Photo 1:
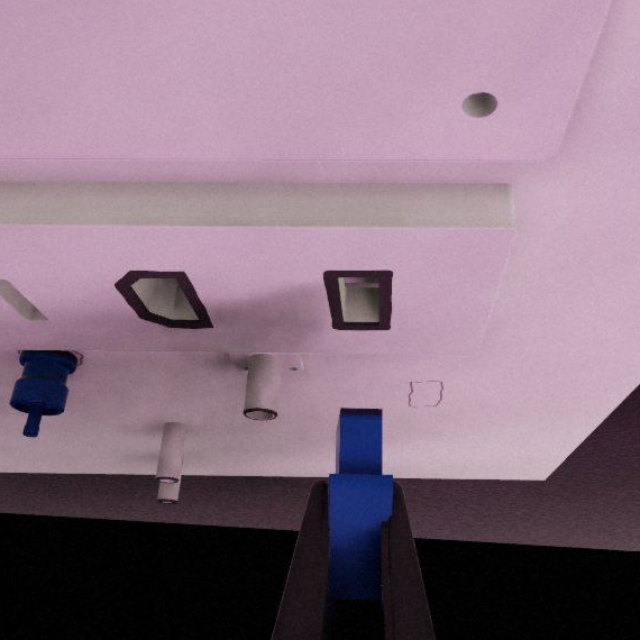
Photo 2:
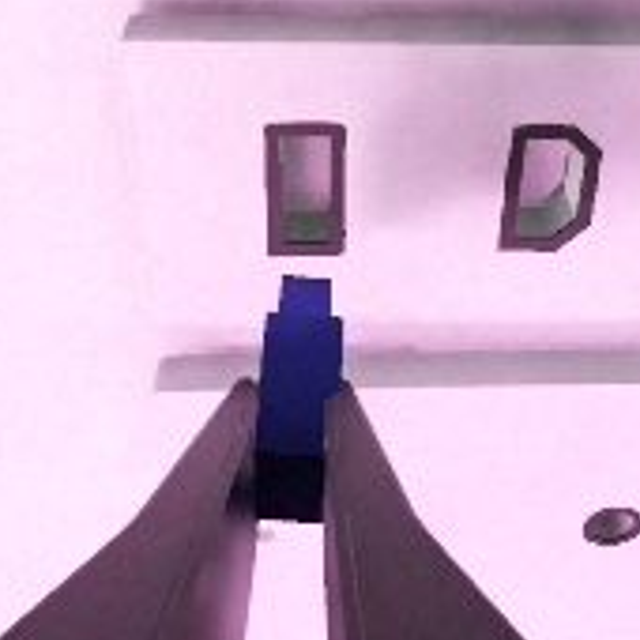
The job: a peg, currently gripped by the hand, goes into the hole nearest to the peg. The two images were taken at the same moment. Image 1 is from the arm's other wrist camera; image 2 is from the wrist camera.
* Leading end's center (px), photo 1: (357, 421)
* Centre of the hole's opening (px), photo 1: (359, 303)
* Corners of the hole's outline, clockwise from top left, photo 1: (336, 277), (379, 277), (379, 325), (343, 325)
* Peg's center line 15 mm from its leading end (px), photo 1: (356, 516)
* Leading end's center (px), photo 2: (299, 335)
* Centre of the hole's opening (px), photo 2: (305, 191)
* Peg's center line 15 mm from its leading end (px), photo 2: (295, 413)
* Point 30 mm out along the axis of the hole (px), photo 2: (301, 328)
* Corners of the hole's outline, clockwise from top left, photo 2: (279, 135), (330, 135), (330, 244), (282, 244)
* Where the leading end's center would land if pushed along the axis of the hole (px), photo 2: (302, 224)
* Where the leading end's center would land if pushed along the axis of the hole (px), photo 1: (361, 288)

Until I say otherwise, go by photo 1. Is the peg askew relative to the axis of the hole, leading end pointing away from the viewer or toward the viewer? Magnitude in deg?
5.4° toward

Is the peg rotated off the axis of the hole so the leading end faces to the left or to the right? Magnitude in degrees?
0.9° left

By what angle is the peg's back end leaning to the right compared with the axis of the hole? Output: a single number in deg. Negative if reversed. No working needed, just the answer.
0.9

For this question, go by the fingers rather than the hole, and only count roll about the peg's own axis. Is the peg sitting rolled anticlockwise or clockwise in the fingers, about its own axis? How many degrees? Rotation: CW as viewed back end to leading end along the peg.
5.3° clockwise

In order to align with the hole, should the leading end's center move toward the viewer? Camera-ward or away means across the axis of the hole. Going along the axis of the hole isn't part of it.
No

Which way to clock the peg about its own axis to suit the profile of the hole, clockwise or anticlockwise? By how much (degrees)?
6.0° anticlockwise

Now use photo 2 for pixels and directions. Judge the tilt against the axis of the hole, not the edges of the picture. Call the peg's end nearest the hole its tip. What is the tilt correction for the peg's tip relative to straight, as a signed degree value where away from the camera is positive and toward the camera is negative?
-5.4°

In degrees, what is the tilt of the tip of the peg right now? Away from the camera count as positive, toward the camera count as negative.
+5.4°

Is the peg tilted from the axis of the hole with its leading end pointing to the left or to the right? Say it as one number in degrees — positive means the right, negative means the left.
0.8
